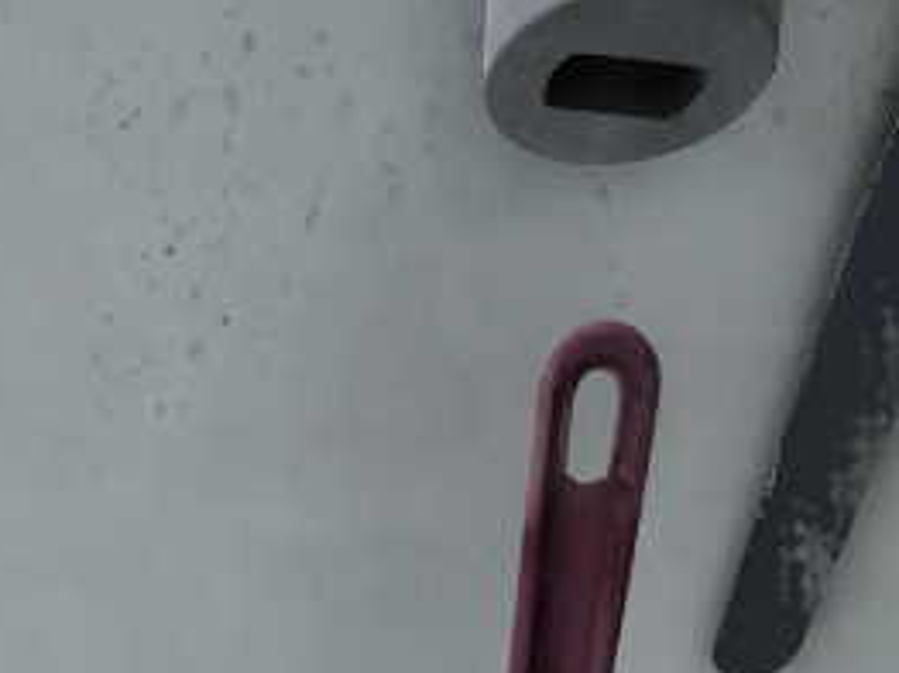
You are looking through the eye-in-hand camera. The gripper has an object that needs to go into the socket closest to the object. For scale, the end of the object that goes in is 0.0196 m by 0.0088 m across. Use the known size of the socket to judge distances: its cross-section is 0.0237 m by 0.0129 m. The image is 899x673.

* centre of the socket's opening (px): x=623, y=88
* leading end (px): x=606, y=319
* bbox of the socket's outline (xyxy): [543, 53, 707, 119]
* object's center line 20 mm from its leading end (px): x=589, y=454
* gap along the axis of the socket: 33 mm
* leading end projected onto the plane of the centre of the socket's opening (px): x=624, y=87
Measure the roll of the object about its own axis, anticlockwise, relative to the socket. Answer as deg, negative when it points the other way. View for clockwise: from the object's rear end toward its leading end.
13
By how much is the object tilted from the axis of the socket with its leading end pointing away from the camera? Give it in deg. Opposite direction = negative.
-14
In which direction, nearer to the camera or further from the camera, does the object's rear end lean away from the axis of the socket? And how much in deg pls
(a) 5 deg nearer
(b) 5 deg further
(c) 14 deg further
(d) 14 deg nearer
c
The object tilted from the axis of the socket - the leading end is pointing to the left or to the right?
right
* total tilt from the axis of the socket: 15 deg
